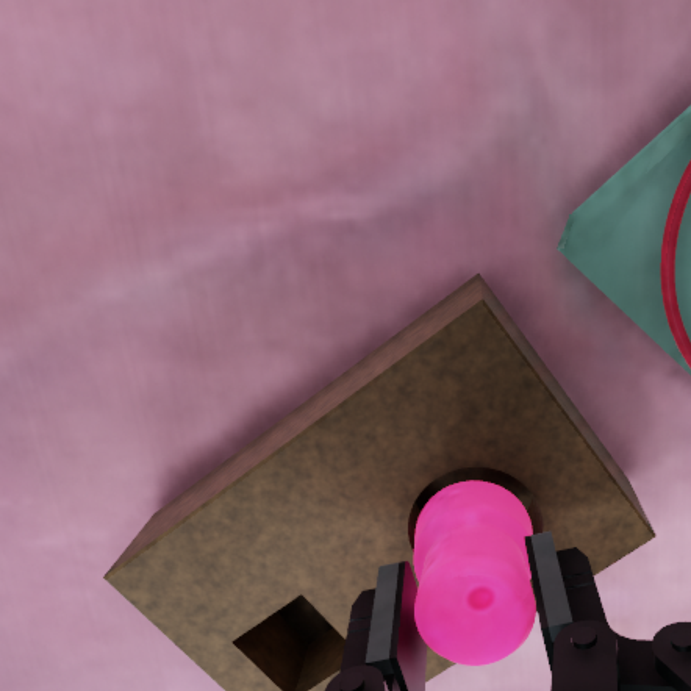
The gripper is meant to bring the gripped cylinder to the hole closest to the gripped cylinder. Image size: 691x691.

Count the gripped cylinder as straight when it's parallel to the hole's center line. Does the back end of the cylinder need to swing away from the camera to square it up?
Yes
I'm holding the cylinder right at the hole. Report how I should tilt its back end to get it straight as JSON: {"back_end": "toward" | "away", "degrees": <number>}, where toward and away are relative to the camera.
{"back_end": "away", "degrees": 3}
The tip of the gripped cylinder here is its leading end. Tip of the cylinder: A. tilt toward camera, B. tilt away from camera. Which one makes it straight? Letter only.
A
